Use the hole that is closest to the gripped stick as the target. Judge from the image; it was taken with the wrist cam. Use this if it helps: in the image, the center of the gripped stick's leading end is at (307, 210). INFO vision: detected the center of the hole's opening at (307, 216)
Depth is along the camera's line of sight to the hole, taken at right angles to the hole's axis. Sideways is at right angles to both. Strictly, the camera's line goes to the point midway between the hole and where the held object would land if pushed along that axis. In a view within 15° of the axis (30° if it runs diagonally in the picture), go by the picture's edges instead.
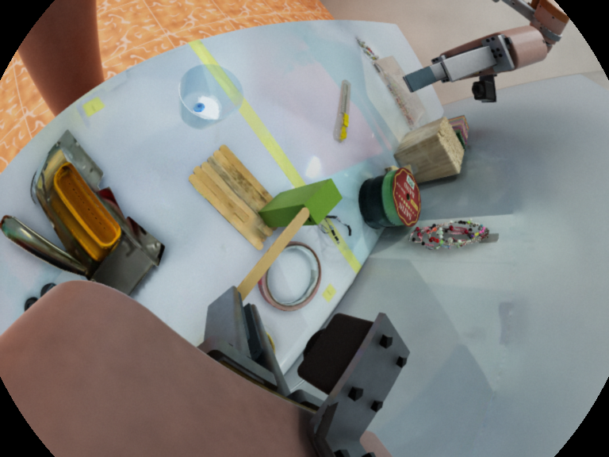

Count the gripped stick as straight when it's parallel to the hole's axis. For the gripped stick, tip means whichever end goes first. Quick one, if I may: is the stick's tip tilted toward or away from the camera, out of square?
Away
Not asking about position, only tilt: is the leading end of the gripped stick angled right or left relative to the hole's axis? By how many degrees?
5.1 deg left
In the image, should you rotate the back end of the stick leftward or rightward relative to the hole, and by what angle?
Leftward, 5.1°
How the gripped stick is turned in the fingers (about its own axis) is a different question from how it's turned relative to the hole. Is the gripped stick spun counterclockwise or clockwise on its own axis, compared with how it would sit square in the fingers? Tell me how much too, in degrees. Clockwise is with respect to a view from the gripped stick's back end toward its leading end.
Unclear from this view: probably between 21.0 deg clockwise and 19.0 deg counterclockwise. I'd look again from closer, or from another side.
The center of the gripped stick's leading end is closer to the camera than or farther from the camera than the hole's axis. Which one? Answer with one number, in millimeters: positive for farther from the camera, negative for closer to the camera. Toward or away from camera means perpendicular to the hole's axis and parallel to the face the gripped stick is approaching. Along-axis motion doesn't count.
-9
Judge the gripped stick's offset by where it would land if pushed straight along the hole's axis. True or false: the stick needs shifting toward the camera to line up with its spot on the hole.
False
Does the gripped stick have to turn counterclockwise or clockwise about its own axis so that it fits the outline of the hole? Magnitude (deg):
Hard to tell from this view: somewhere between 7.0 deg counterclockwise and 46.0 deg counterclockwise. I'd look again from closer, or from another side.
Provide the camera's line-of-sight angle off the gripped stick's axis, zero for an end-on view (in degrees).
53.3
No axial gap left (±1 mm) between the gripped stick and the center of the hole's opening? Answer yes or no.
Yes
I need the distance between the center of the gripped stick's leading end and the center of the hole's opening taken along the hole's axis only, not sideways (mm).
1
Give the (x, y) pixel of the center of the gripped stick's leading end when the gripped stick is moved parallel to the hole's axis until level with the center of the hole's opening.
(308, 209)
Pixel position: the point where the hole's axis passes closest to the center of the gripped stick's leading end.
(307, 217)
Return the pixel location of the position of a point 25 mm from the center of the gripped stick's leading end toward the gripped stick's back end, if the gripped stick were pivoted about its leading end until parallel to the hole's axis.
(287, 229)
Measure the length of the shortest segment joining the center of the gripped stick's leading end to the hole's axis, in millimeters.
10
